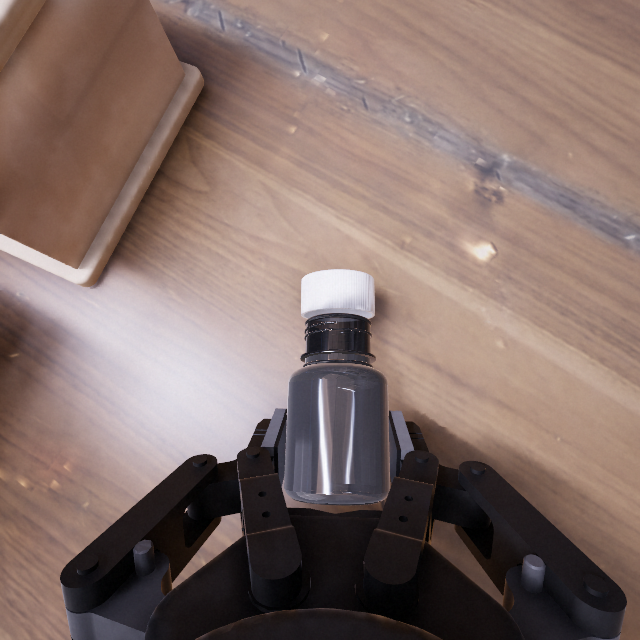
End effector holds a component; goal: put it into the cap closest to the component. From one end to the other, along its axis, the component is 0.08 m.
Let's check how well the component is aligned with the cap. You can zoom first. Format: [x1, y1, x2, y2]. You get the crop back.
[200, 210, 540, 550]
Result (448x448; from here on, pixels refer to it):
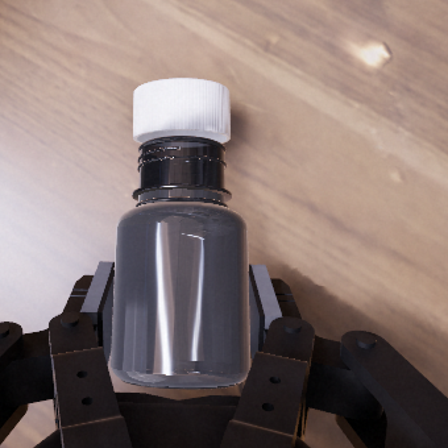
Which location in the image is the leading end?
(182, 147)
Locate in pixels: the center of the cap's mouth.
(181, 139)
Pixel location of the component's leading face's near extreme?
(182, 134)
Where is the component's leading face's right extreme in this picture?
(225, 148)
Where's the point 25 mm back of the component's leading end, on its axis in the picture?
(181, 214)
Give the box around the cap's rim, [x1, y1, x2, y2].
[137, 129, 226, 147]
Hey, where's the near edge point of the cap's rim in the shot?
(181, 129)
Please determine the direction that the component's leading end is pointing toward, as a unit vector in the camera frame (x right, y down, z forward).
[0.02, -0.96, 0.29]
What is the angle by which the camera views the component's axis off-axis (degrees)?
73°
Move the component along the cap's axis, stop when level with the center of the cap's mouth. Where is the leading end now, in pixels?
(181, 138)
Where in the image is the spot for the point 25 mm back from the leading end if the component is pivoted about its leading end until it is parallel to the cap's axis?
(182, 215)
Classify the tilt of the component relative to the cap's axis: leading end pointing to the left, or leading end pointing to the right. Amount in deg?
right, 1°
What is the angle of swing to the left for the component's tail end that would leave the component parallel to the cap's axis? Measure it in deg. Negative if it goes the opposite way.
-1
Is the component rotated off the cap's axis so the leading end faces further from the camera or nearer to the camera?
further
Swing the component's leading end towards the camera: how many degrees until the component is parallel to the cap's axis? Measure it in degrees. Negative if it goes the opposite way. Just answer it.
6
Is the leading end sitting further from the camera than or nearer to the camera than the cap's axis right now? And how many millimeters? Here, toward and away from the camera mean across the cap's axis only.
Can't tell exactly from this view: somewhere between 8.0 mm nearer and 4.0 mm further. A closer look or another angle would help.
